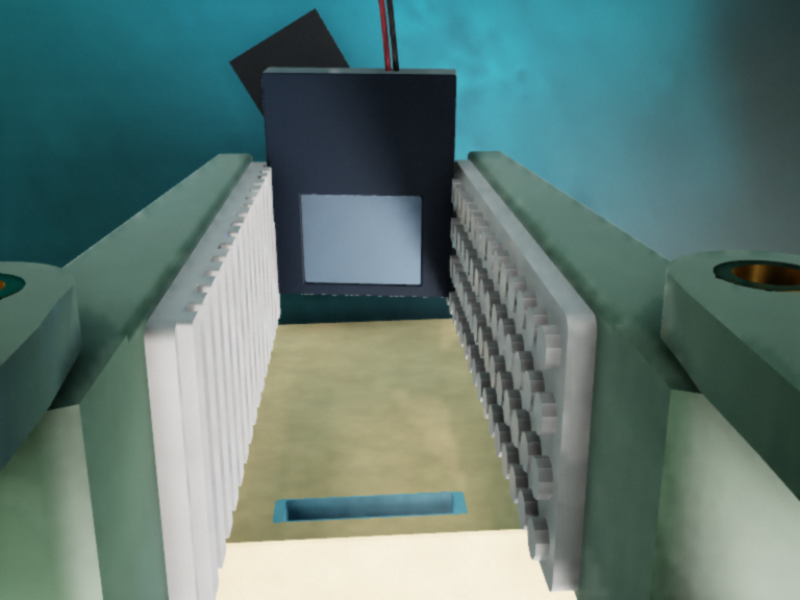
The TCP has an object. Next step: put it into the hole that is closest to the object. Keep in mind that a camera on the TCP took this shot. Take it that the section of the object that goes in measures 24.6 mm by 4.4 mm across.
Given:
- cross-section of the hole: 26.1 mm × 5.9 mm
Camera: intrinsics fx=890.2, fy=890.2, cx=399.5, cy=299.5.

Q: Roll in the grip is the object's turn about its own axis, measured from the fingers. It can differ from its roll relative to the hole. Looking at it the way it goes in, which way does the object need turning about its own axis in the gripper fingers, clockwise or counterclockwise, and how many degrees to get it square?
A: 6.3° counterclockwise
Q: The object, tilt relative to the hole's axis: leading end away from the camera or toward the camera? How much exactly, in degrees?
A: Away, 6.6°
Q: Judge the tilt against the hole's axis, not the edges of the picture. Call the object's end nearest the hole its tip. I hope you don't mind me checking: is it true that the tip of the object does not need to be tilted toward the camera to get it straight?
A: No
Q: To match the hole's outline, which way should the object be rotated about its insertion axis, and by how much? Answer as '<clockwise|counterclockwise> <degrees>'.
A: counterclockwise 6.5
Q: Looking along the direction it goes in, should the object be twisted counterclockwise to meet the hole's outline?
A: Yes.
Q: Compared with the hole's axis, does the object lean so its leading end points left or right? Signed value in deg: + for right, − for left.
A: -0.8
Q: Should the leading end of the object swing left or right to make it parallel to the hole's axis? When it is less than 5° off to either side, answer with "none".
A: none
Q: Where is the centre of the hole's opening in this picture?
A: [370, 506]
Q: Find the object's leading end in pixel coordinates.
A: [364, 289]
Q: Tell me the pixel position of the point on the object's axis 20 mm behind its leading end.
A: [361, 150]
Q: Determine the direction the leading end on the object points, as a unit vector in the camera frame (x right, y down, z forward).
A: [0.00, 0.91, 0.41]
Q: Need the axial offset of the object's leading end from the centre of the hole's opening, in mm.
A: 34.6 mm
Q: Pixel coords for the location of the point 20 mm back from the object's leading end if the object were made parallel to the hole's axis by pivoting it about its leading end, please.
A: [359, 147]
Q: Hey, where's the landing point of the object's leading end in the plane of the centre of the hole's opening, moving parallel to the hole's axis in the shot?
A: [371, 505]
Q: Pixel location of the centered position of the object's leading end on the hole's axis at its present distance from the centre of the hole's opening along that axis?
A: [362, 290]
